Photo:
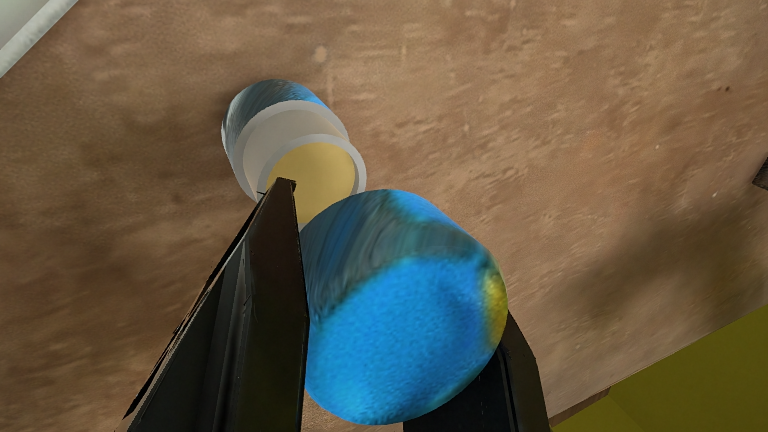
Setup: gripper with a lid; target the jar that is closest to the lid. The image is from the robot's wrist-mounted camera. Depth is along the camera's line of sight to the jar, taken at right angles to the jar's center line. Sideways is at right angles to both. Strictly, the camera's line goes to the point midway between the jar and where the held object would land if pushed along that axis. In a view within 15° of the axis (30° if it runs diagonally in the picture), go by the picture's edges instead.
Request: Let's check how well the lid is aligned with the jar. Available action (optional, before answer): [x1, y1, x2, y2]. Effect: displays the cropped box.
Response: [170, 30, 550, 410]
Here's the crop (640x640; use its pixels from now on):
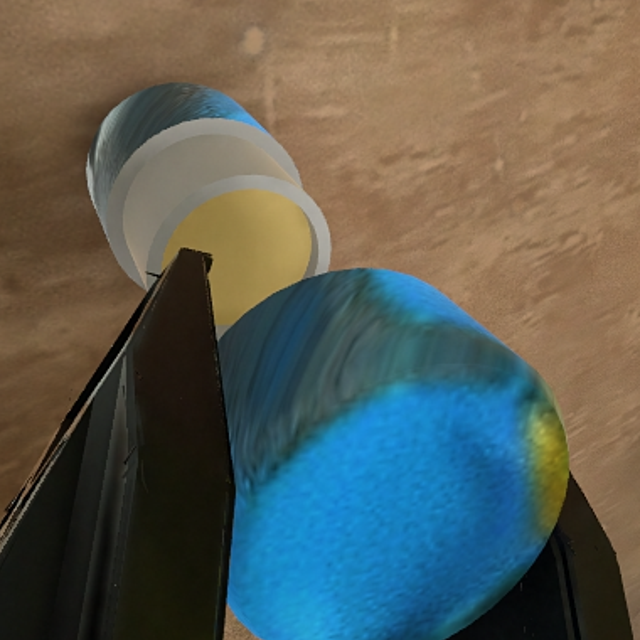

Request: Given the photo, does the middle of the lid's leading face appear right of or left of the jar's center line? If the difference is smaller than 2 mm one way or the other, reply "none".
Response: none

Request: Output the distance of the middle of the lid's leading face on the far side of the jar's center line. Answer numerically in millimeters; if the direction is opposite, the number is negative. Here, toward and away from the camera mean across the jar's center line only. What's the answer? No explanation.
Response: -0.4

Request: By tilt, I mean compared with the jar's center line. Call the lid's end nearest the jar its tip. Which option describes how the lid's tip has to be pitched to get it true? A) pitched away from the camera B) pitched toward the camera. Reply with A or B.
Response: B

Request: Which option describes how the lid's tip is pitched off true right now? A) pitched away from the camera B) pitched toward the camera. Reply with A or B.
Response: A

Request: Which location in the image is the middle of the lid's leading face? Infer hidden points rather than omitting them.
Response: (339, 412)

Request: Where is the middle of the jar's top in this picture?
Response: (243, 265)

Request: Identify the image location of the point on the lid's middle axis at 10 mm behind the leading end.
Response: (375, 467)

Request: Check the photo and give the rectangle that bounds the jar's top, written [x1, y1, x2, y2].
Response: [145, 174, 331, 345]

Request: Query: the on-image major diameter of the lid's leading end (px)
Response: 318

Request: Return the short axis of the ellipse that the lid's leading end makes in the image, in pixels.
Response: 251

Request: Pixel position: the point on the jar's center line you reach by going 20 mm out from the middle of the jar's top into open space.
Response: (294, 340)

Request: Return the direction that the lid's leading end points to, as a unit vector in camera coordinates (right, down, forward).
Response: [-0.37, -0.40, 0.84]

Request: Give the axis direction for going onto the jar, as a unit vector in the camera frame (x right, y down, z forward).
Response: [-0.43, -0.50, 0.75]

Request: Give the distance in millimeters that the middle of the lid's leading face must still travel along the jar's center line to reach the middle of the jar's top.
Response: 34.5 mm

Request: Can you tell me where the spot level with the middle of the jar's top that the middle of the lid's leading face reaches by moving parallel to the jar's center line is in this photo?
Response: (239, 264)
